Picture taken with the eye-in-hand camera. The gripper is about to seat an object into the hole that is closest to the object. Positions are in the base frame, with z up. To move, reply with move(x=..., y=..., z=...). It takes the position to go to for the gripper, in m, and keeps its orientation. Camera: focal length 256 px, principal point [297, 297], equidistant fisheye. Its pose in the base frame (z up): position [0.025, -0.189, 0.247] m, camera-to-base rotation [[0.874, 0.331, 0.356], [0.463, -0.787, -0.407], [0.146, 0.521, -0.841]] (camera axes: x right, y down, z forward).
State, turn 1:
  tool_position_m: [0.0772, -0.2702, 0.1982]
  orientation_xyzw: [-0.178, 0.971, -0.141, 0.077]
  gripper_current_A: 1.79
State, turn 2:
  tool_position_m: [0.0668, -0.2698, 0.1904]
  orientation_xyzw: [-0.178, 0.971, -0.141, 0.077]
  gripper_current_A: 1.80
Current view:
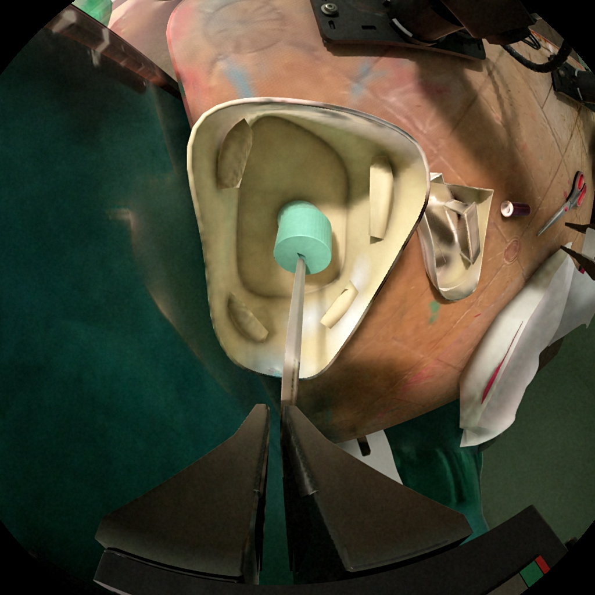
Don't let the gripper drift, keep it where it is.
move(x=0.0668, y=-0.2698, z=0.1904)

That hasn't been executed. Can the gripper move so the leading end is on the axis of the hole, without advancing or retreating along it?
move(x=0.0659, y=-0.2684, z=0.1912)

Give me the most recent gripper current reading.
1.80 A

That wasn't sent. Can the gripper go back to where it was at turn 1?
move(x=0.0772, y=-0.2702, z=0.1982)
